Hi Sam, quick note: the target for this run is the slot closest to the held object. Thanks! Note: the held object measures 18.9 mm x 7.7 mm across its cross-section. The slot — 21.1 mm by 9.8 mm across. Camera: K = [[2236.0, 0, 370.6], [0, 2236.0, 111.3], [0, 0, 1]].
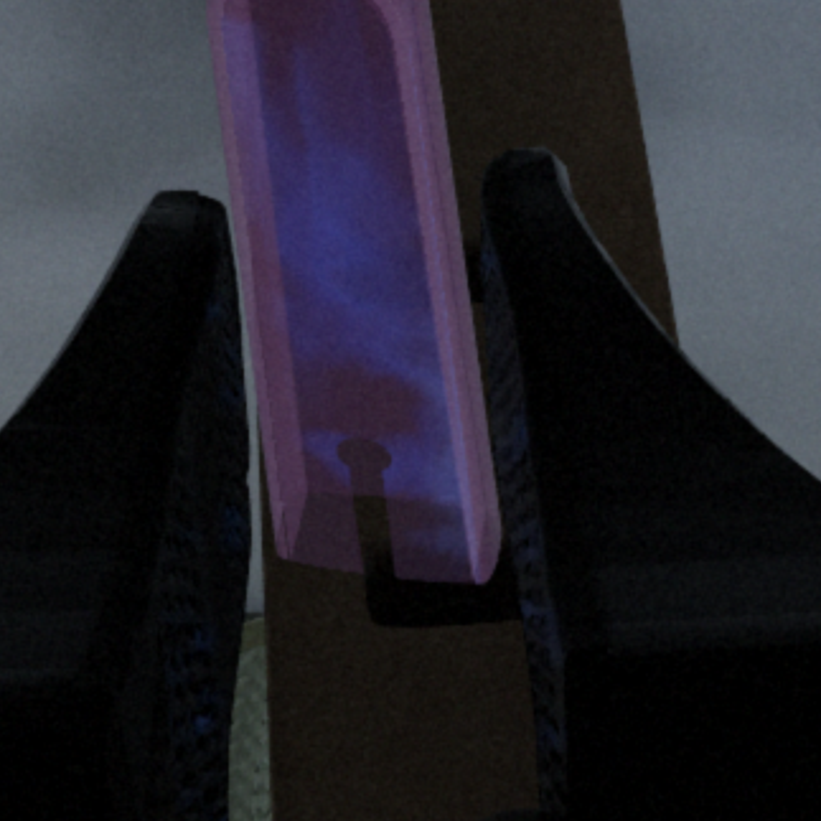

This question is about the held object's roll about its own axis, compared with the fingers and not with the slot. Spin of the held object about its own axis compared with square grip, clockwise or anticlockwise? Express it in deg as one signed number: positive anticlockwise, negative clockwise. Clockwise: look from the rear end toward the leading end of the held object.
-13.2
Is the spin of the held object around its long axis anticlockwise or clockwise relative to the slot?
Clockwise
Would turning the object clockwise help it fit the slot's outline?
No.
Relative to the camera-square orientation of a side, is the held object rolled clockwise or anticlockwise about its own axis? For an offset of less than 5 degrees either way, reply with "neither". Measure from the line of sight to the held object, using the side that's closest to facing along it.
Clockwise
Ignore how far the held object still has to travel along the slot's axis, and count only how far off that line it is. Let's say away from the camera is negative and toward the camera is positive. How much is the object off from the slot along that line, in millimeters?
+3.4 mm
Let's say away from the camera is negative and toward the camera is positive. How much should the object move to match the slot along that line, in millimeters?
-3.4 mm
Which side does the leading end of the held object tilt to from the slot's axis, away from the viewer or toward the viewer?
Toward
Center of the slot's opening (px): (480, 573)
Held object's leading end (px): (388, 536)
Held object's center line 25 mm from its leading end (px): (364, 356)
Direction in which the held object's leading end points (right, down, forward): [0.08, 0.69, 0.72]
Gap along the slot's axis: 15.9 mm
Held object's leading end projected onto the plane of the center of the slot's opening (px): (400, 617)
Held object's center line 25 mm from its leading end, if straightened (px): (365, 385)
